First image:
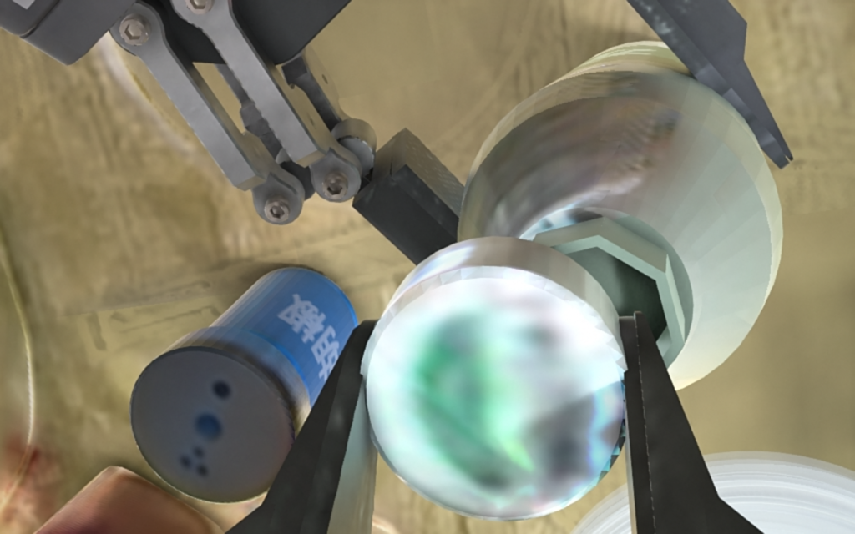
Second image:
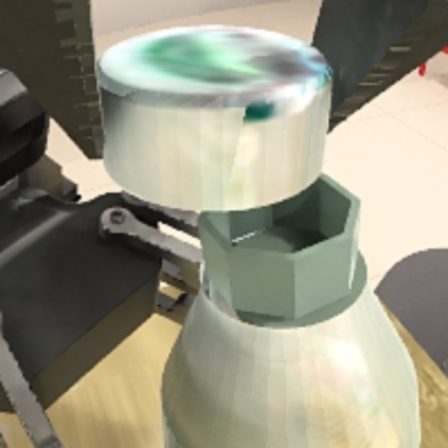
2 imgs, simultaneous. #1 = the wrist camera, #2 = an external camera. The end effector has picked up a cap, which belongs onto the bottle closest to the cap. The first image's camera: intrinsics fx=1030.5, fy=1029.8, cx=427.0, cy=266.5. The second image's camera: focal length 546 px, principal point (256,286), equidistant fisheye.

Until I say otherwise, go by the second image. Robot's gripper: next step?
Swing the cap's tail end 5.7 deg to the left, pivoting on its leading end. Shift the cap 9.0 mm to the right and 1.6 mm further from the camera. Then slide it straight on.
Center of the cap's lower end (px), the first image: (502,354)
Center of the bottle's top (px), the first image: (585,328)
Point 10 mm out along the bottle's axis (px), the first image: (578,355)
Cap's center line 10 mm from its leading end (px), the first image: (496,387)
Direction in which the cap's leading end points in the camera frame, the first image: [0.13, -0.29, 0.95]
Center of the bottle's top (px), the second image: (280,208)
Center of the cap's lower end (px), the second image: (213,153)
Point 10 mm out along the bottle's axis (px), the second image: (277,150)
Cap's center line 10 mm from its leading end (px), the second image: (213,86)
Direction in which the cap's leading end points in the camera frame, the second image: [-0.04, 0.74, 0.67]
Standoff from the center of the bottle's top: 11.2 mm
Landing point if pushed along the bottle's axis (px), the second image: (220,219)
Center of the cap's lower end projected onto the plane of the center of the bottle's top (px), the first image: (515,325)
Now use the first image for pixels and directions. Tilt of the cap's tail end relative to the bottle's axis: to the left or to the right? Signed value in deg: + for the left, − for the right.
-5.7
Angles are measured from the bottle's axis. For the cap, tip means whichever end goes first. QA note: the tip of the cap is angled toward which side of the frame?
Left
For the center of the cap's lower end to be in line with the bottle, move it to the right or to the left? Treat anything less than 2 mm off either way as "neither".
Right
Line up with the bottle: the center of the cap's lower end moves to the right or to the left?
Right
